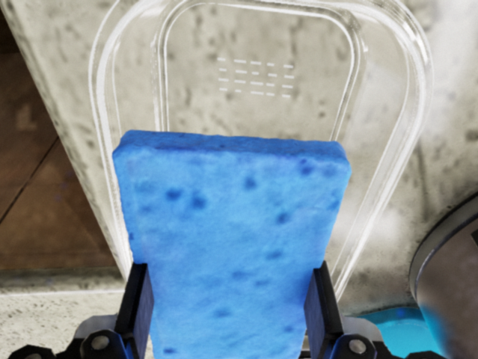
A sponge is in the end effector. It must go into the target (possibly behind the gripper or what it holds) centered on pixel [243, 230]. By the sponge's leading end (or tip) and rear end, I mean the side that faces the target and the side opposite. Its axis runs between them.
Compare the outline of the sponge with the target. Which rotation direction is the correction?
Clockwise
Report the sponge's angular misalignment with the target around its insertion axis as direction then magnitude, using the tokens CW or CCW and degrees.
CCW 3
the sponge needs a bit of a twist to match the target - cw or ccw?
cw
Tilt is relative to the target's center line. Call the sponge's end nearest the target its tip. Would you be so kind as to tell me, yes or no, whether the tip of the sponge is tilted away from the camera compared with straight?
Yes
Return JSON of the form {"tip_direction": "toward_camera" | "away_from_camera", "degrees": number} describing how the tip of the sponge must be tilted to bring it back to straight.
{"tip_direction": "toward_camera", "degrees": 4}
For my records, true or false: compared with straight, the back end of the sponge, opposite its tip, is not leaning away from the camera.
True
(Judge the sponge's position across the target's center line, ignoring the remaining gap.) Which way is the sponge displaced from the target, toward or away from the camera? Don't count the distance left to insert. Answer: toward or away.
toward
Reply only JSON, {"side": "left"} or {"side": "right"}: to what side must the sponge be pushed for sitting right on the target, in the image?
{"side": "right"}
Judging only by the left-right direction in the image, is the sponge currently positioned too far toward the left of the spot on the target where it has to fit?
Yes
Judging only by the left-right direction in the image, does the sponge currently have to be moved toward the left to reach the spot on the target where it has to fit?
No
